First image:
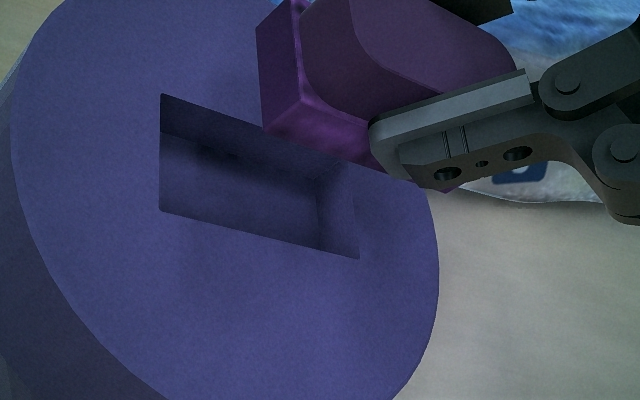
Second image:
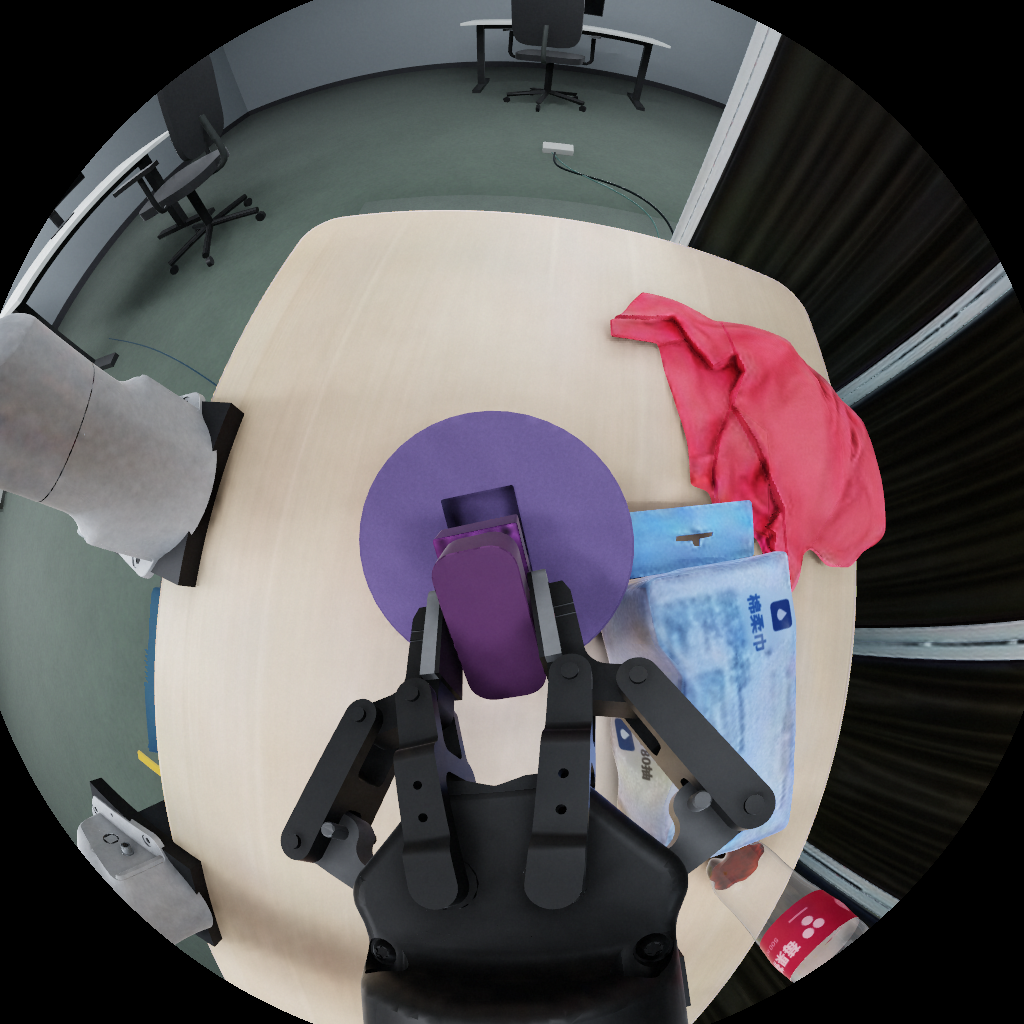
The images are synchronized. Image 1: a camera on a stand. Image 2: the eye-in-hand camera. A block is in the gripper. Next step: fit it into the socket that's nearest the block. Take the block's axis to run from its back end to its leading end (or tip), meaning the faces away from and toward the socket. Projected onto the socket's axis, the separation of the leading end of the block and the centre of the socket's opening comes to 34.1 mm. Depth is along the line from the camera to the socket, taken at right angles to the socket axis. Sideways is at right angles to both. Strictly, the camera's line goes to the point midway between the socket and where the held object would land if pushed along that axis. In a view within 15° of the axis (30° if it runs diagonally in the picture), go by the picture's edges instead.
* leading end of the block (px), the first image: (355, 115)
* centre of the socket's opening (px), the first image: (265, 180)
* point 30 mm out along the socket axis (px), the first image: (332, 130)
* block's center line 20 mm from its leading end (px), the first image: (408, 75)
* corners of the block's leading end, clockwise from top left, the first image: (252, 25), (427, 101), (446, 195), (261, 134)
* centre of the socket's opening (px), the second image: (492, 557)
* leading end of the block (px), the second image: (497, 593)
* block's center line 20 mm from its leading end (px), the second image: (494, 615)
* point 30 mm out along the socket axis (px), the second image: (486, 580)
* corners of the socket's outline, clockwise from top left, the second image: (440, 499), (513, 483), (541, 610), (474, 622)
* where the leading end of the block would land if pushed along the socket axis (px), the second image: (502, 565)
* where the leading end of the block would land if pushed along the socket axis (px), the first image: (278, 171)

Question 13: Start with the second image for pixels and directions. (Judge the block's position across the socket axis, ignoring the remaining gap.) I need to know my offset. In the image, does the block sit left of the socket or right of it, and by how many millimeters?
Right of it, 5.8 mm

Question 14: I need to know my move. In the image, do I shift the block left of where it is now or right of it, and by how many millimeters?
Left of it, 5.8 mm

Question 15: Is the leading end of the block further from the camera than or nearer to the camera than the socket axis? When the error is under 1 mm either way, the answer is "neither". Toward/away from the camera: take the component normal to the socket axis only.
further
